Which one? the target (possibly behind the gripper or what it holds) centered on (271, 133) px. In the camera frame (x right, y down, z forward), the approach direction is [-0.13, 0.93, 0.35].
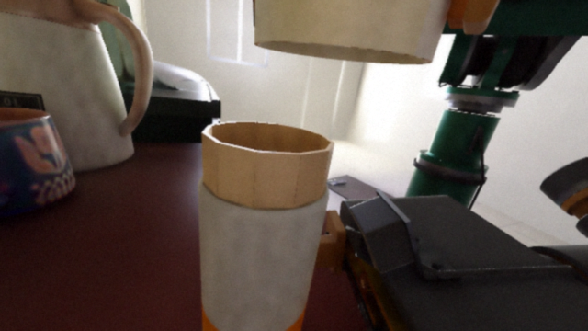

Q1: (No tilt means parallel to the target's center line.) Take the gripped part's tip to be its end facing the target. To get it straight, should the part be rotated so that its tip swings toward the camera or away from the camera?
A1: Toward the camera

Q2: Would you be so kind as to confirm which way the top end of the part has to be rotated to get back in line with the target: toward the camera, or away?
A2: Away

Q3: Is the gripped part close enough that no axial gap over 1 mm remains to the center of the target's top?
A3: no

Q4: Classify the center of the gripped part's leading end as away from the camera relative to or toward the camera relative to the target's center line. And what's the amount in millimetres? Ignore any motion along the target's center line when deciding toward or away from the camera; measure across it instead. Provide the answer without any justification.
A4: toward, 4 mm

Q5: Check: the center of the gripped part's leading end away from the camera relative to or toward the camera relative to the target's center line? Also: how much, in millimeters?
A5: toward, 4 mm
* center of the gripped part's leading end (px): (338, 55)
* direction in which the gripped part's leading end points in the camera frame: [-0.10, 0.90, 0.42]
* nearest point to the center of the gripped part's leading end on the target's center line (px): (278, 49)

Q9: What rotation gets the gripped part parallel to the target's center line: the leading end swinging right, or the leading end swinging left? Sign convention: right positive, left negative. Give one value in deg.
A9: -1

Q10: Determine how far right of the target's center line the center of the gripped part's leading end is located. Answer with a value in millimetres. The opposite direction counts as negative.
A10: 19

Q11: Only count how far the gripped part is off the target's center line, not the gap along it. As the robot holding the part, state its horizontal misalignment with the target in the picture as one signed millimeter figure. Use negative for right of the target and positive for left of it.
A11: -19 mm
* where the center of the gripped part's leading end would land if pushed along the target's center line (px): (322, 143)
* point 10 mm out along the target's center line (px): (273, 106)
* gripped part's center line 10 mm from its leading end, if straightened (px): (344, 17)
